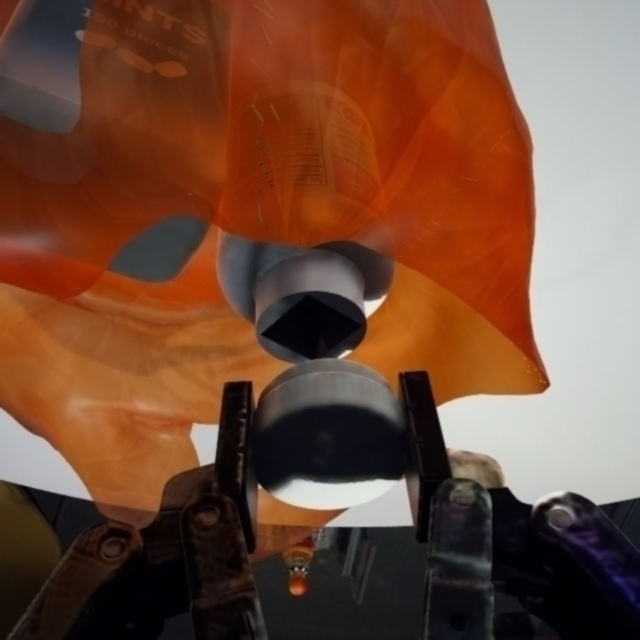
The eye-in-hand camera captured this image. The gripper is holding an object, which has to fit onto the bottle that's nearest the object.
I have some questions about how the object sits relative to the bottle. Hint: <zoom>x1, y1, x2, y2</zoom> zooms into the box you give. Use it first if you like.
<zoom>120, 160, 460, 500</zoom>
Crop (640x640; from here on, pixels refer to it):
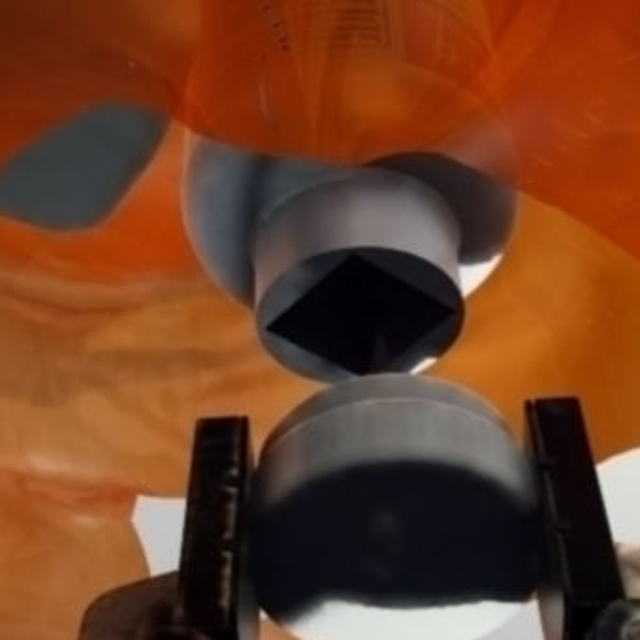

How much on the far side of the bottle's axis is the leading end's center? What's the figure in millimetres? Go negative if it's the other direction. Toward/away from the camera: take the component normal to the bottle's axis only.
0

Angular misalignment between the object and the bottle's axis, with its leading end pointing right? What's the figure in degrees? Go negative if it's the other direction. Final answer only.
0

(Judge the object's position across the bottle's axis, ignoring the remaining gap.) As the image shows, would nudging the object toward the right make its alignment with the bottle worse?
Yes

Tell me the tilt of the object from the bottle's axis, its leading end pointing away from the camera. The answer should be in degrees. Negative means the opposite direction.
9

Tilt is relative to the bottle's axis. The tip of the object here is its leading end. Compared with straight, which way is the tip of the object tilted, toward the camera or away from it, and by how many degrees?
Away from the camera, 9°

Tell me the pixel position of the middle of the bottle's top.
x=360, y=320

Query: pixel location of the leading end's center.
x=389, y=471

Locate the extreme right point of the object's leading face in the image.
x=519, y=462

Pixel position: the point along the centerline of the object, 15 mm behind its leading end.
x=395, y=555

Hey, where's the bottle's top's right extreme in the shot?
x=466, y=312

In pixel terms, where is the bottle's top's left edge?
x=254, y=328

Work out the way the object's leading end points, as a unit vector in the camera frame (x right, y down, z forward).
[-0.05, -0.62, 0.78]

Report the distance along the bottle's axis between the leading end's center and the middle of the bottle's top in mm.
28 mm

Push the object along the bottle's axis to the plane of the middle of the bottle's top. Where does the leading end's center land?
x=376, y=320
